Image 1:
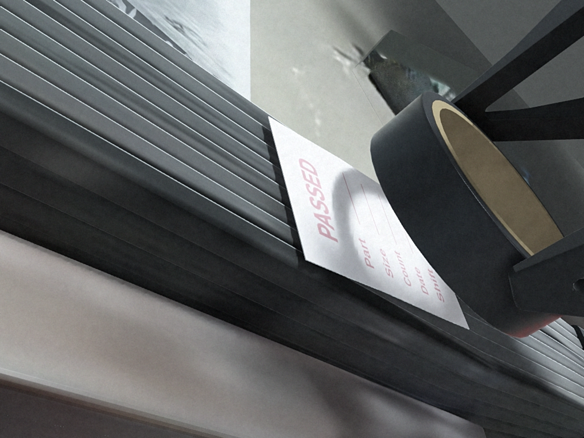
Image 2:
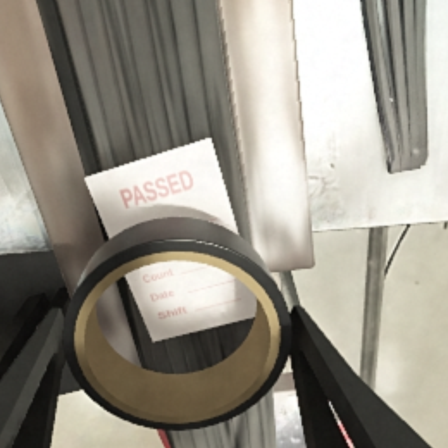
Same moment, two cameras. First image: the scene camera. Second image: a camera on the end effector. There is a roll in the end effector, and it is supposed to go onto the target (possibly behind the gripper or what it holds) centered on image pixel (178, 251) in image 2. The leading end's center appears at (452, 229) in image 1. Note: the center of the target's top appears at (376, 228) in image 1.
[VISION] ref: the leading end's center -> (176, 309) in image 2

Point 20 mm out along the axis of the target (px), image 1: (423, 196)
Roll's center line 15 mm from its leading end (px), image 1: (489, 203)
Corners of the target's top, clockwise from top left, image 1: (269, 113), (422, 207), (471, 329), (306, 259)
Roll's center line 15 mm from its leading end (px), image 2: (177, 332)
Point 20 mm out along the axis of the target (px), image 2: (177, 274)
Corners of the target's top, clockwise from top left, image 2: (83, 177), (211, 137), (263, 316), (152, 343)
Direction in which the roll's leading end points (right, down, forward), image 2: [-0.01, -0.31, 0.95]
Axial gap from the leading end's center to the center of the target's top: 18.7 mm
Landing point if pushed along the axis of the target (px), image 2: (177, 285)
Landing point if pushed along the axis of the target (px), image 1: (408, 256)

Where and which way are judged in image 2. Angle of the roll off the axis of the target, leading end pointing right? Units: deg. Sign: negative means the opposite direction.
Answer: -2.8

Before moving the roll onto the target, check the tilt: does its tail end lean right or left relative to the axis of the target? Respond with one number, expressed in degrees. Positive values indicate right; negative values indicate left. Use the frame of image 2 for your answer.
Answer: +2.8

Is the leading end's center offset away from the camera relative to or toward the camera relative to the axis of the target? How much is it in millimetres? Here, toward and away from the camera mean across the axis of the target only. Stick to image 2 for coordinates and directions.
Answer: 17.7 mm away

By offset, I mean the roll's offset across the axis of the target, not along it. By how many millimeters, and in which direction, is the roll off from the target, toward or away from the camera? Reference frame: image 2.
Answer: 17.7 mm away from the camera

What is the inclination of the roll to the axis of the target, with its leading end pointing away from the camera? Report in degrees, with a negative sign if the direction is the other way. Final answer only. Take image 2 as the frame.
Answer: +2.1

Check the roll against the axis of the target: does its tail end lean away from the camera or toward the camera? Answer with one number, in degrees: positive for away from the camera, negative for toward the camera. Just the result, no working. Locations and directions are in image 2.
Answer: -2.1
